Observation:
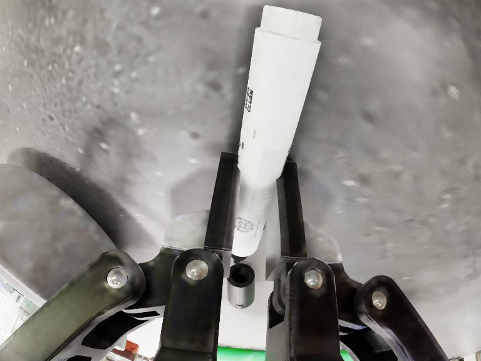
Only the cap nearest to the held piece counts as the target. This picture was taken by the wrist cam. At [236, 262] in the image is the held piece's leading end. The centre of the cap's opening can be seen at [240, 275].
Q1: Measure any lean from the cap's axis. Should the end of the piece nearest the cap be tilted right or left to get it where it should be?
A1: right

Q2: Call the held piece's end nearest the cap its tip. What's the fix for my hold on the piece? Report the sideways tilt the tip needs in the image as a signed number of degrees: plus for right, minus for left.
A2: 7.7°

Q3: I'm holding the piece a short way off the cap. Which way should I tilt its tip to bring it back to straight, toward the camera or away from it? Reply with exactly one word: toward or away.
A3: toward

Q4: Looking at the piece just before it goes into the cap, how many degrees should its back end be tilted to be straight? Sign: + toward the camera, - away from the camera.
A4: -3.5°

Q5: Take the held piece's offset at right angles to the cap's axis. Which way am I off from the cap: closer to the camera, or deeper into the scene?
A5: Deeper into the scene.

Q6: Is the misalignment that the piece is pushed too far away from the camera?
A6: Yes

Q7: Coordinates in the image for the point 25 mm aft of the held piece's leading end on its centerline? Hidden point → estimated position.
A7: [242, 237]

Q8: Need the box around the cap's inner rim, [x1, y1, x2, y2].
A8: [231, 267, 250, 283]

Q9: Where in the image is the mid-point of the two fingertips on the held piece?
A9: [255, 174]

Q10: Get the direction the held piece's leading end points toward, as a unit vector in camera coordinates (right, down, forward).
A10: [-0.13, 0.73, 0.67]

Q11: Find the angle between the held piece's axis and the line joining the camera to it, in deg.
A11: 28.6°

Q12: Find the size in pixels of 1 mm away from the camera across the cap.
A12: 1.5

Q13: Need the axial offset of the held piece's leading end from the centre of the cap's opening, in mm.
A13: 10.3 mm

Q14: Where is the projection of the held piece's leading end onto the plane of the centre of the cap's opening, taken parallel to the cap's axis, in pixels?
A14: [237, 271]
